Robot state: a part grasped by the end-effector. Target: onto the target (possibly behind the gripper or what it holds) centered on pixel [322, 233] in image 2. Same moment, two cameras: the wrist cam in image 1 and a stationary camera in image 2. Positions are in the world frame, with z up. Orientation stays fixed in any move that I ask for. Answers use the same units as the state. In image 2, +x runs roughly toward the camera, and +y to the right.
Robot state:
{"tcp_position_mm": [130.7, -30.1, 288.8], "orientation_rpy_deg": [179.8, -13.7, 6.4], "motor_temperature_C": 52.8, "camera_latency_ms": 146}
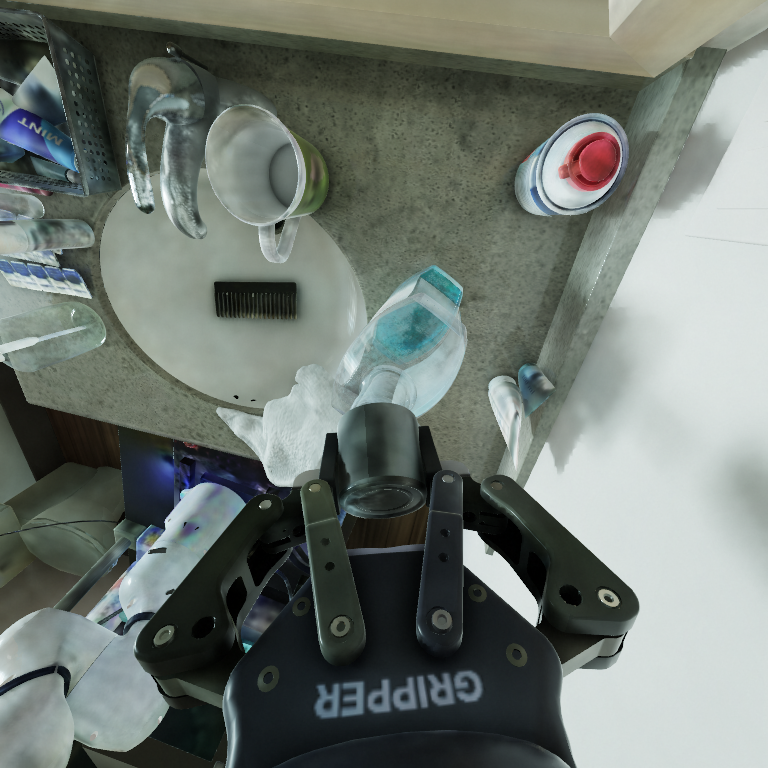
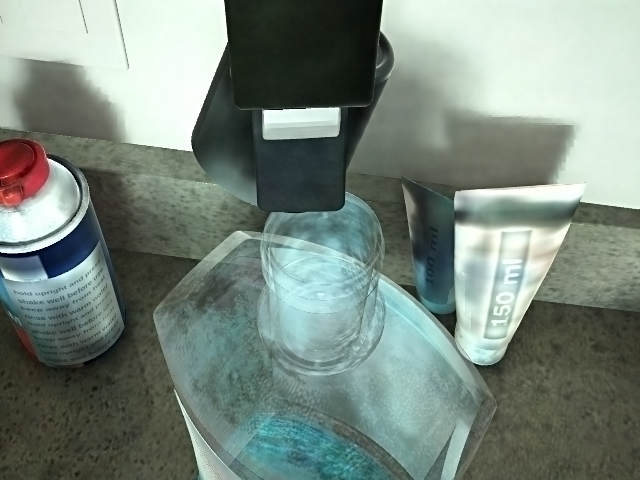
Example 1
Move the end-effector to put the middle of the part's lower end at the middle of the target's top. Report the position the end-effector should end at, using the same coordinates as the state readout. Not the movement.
[136.4, -14.4, 265.6]
